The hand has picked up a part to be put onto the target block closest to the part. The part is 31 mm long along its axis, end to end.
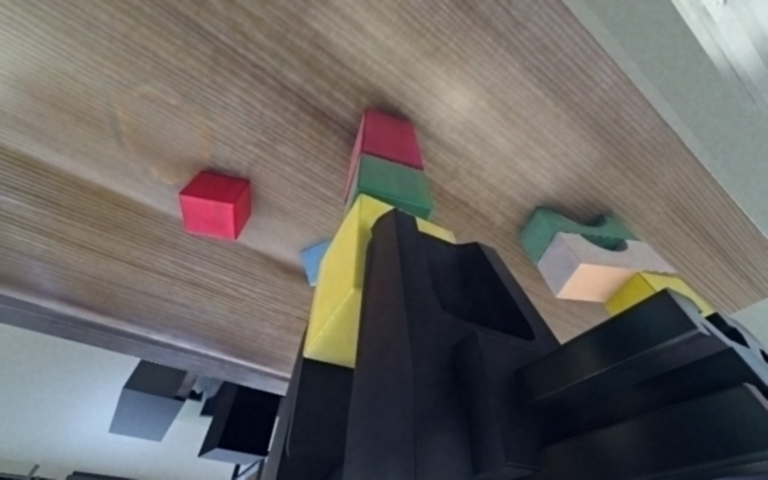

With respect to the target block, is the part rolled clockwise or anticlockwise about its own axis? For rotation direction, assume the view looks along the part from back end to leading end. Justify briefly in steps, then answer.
Across its leading end, its midline runs from [338, 229] to [425, 262]
Matched to the target block, that would run from [335, 236] to [429, 257]
So it's rolled about 11° clockwise
Answer: clockwise
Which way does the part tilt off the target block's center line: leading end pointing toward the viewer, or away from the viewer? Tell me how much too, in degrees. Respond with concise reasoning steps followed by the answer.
Leading end at [384, 247]
10 mm back along its center line: [384, 273]
If it were straight, that would be at [384, 271]
The difference has a component of 1.9 px away from the viewer
At about 2.66 px/mm, that's 1.9 / 2.66 = 0.7 mm
Its back end leans asin(0.7 / 10) = 4° that way, so its leading end points toward the viewer
Answer: toward, 4°
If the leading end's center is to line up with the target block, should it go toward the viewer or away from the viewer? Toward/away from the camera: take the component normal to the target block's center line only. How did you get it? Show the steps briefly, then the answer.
Leading end at [384, 247], target block at [384, 229]
Gap along the axis ≈ 23.9 mm
Pushed straight on, it lands at [383, 203]
Its miss has a component of 26.3 px toward the viewer
Scale that way ≈ 2.26 px/mm
Offset = 26.3 / 2.26 = 11.6 mm
Answer: away
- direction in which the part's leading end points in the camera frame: [-0.01, -0.68, 0.73]
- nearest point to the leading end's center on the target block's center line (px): [385, 275]
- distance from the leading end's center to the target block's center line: 11.7 mm
